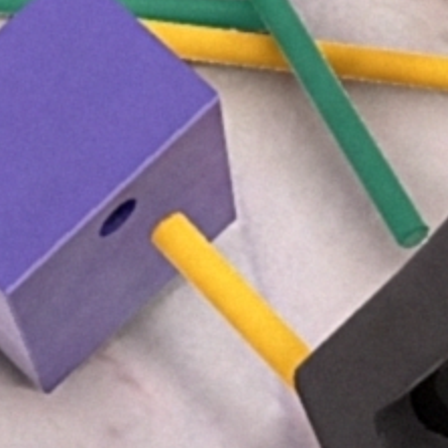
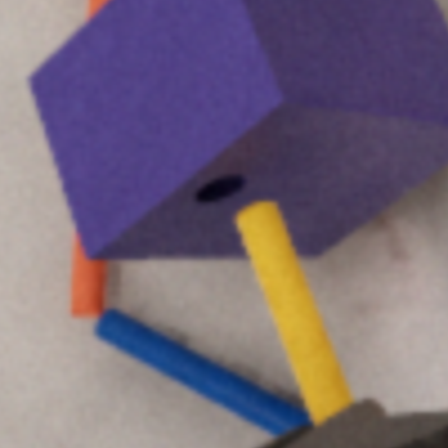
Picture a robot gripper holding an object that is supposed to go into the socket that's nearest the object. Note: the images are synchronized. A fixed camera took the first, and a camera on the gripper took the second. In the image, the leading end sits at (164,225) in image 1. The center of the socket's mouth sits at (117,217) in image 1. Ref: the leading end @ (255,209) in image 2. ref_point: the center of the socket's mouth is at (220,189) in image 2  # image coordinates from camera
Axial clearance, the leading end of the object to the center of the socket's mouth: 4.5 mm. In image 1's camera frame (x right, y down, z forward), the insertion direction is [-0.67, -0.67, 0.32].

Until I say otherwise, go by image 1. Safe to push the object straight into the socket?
No. Tilt the object's back end 3 degrees toward the top of the picture and 3 degrees nearer to the camera, pivoting on its leading end. Shift the object 0.3 cm toward the bottom of the picture and 0.1 cm nearer to the camera. Then push it straight in.
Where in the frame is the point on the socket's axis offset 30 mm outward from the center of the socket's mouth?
(296,388)
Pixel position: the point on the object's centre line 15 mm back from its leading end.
(249,315)
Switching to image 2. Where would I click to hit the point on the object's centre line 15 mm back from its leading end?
(303,333)
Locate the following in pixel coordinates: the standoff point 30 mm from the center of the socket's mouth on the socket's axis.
(314,436)
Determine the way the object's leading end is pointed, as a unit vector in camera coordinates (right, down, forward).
[-0.38, -0.86, 0.33]
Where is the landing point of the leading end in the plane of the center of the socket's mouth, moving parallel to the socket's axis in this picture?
(241,174)
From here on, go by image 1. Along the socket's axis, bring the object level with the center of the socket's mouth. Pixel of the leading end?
(138,200)
